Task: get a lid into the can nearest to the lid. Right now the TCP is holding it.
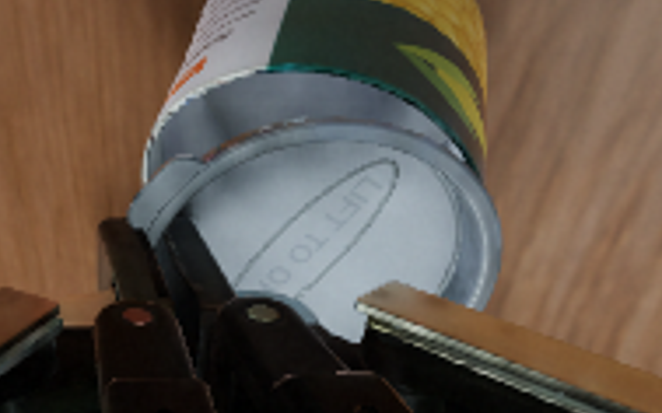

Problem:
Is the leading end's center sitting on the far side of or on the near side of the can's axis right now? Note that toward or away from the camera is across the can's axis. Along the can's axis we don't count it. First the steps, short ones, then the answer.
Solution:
Leading end at [298, 253], can at [300, 200]
Gap along the axis ≈ 12.0 mm
Pushed straight in, it lands at [306, 212]
Its miss has a component of 10.7 px to the far side
Scale that way ≈ 3.65 px/mm
Offset = 10.7 / 3.65 = 2.9 mm
=> Far side
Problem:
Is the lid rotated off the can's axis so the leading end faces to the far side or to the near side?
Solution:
Far side
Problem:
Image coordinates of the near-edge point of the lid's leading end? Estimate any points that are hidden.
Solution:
[315, 112]
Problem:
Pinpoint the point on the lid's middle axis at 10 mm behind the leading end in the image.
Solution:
[311, 283]
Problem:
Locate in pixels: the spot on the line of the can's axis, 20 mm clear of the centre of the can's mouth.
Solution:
[285, 270]
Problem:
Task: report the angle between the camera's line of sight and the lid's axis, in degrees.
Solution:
37
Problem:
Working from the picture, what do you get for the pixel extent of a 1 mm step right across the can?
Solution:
5.3
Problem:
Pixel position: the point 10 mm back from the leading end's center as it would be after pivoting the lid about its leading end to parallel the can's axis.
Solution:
[290, 290]
